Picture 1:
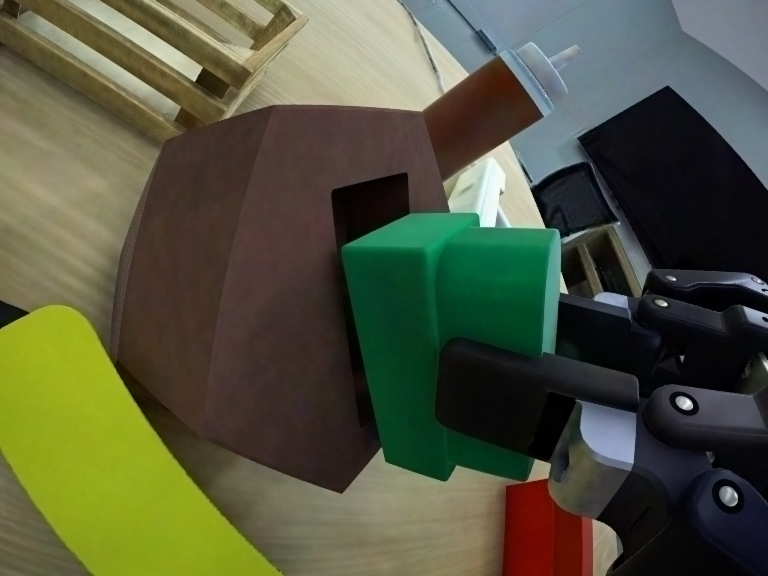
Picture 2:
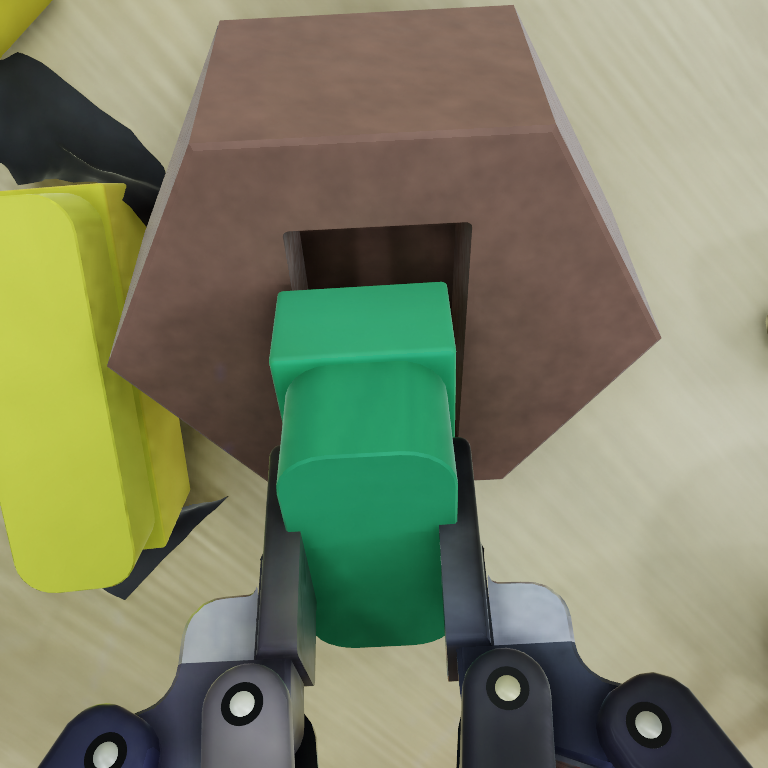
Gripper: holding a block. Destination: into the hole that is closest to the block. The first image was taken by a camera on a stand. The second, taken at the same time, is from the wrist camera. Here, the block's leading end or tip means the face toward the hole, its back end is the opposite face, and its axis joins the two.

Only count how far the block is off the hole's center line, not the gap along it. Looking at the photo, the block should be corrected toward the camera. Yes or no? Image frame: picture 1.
Yes
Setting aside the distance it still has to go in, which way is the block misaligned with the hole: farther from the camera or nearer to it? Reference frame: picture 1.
Farther
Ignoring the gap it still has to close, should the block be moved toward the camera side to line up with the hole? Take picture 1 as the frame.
Yes
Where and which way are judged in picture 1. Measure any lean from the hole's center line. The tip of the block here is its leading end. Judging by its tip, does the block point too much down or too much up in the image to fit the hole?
down
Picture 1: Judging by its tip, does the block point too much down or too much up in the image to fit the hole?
down
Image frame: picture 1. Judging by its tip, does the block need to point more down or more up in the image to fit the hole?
up
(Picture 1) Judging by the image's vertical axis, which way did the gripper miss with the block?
Down
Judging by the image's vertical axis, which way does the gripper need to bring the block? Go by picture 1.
Up
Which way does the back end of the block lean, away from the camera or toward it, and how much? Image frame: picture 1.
Toward the camera, 3 degrees.
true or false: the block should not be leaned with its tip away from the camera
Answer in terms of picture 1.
true
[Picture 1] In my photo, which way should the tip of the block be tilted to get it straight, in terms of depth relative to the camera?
Toward the camera
